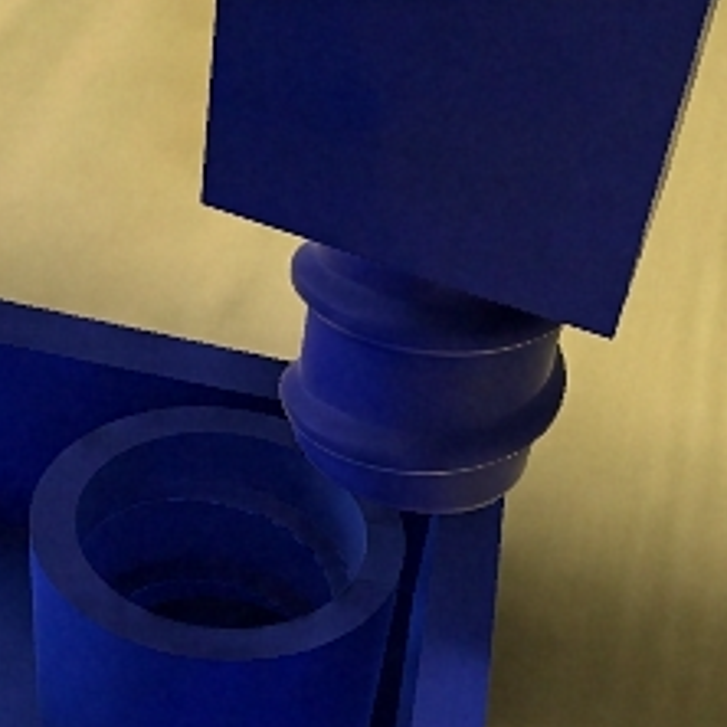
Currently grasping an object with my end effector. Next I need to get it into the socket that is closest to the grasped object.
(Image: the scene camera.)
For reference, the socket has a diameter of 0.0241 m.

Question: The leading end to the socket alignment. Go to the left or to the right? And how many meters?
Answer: Left, 0.014 m
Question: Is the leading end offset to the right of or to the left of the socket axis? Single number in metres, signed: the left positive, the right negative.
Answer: -0.014
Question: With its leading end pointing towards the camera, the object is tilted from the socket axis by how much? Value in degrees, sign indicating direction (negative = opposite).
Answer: 6.6
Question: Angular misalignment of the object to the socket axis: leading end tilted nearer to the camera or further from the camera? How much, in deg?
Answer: Nearer, 6.6°
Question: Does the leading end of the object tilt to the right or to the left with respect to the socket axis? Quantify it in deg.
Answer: Left, 0.4°
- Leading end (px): [410, 442]
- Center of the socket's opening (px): [226, 525]
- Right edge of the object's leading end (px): [526, 463]
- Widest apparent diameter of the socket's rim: 294 px
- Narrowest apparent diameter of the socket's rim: 196 px
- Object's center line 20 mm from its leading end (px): [449, 244]
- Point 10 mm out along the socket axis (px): [232, 446]
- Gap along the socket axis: 0.013 m
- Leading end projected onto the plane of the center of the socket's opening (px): [391, 543]
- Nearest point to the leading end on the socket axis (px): [235, 419]
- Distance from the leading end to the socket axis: 0.014 m
